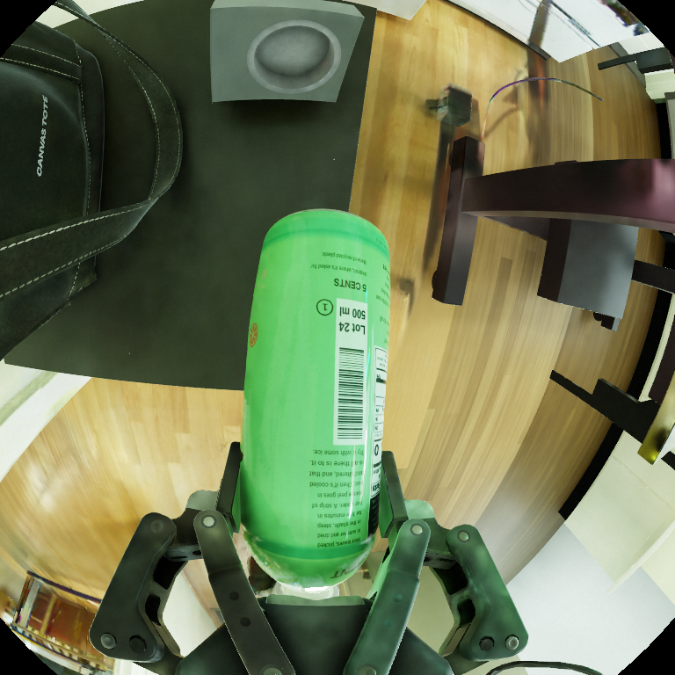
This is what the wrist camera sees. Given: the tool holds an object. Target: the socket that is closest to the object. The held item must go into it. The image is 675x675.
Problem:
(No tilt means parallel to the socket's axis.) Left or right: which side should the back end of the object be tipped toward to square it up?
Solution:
Right

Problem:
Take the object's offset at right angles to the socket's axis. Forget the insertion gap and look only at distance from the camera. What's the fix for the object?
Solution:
Move it toward the camera.

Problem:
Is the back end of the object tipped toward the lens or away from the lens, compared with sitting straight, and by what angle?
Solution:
Toward the lens, 3°

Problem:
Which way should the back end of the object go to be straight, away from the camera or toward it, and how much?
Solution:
Away from the camera, 3 degrees.
